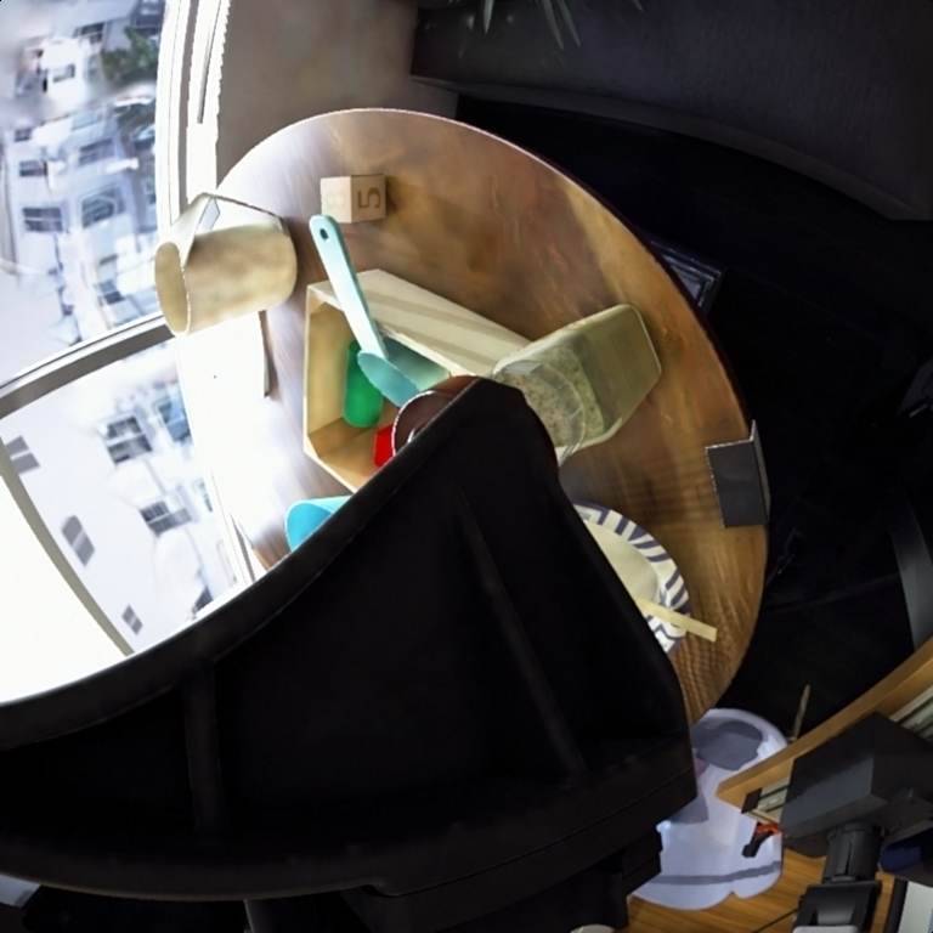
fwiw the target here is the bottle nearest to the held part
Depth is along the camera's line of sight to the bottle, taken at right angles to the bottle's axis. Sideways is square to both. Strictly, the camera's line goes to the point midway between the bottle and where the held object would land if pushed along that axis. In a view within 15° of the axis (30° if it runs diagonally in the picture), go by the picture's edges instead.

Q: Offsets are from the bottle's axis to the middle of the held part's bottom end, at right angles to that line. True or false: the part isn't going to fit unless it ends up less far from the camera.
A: False
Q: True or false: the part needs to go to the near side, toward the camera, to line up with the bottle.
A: False
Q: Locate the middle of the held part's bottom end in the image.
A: (483, 454)
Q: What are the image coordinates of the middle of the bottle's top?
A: (520, 423)
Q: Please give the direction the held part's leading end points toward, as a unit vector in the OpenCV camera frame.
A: [0.58, -0.45, 0.68]
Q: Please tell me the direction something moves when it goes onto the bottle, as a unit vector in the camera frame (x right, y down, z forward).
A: [0.57, -0.44, 0.69]
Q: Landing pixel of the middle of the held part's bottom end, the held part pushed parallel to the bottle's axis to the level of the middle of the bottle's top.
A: (540, 409)
